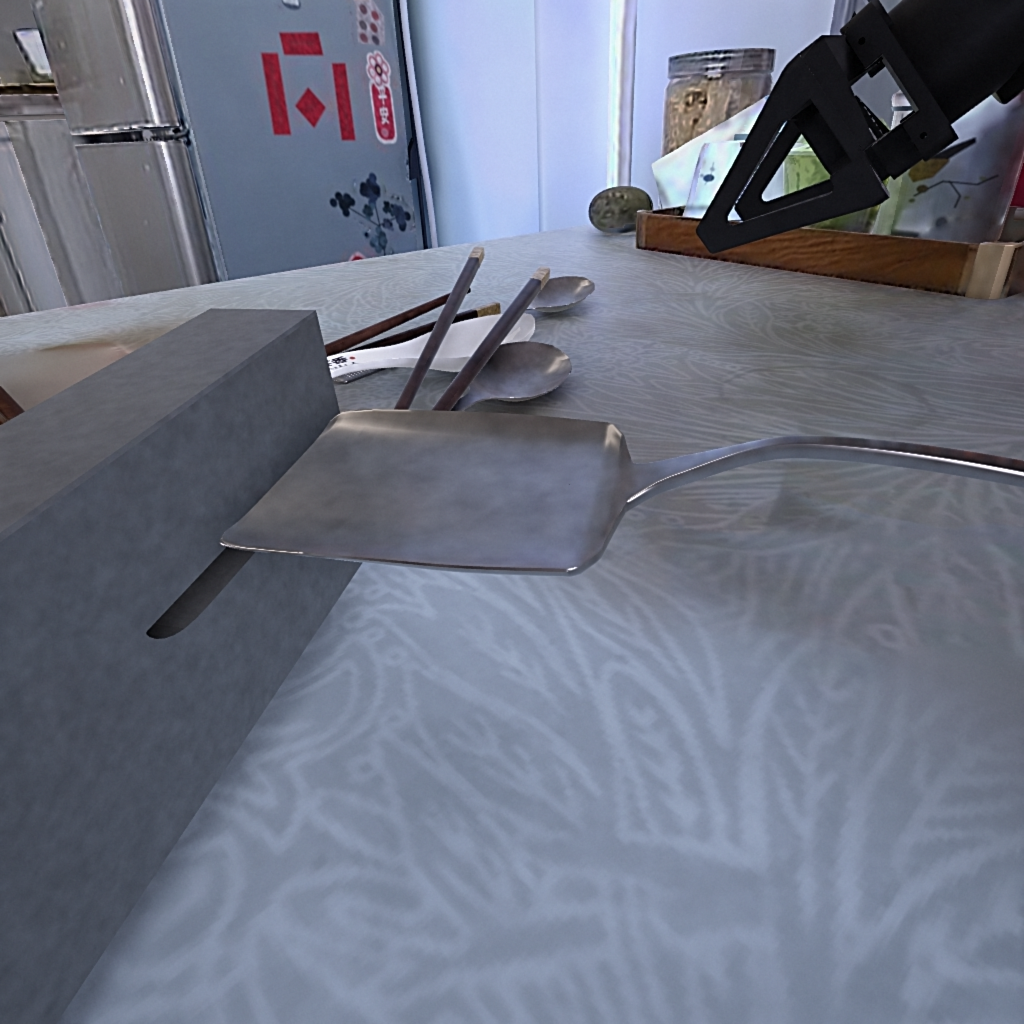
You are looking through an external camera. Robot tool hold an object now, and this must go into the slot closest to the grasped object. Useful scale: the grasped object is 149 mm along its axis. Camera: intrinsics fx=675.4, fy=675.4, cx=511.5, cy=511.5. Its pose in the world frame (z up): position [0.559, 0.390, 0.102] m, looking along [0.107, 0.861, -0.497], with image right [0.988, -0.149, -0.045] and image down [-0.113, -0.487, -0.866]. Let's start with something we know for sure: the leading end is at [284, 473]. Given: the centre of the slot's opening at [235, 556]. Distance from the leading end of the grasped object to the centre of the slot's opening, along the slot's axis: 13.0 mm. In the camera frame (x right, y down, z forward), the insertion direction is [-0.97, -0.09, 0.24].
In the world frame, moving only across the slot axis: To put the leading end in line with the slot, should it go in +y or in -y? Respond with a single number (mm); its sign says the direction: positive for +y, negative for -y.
-0.3
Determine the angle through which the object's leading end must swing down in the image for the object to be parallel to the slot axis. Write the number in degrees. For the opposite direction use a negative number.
-1
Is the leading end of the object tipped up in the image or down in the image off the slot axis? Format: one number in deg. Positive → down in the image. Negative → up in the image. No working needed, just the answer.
1
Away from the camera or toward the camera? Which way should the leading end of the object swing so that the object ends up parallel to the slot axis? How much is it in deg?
0 deg
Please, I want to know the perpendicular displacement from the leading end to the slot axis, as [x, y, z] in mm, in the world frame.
[-0.1, -0.3, -16.3]
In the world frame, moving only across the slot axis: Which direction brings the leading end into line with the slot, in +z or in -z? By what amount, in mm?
-z, 16.3 mm
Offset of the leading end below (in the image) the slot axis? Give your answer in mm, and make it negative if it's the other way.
-13.8
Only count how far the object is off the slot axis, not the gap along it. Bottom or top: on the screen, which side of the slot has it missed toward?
top
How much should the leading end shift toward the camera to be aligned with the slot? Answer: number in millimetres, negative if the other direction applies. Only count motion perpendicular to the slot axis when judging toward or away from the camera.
-8.7
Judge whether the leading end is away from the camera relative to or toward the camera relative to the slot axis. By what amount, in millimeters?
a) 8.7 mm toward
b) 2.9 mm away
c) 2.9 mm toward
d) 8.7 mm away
a
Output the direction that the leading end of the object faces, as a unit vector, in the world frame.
[-0.93, 0.37, -0.02]
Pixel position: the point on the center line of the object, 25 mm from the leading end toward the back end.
[442, 482]
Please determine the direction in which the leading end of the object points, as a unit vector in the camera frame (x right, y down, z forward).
[-0.97, -0.06, 0.23]
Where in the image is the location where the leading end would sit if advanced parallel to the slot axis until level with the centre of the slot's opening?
[210, 467]
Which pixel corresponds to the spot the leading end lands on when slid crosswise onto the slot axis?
[305, 564]
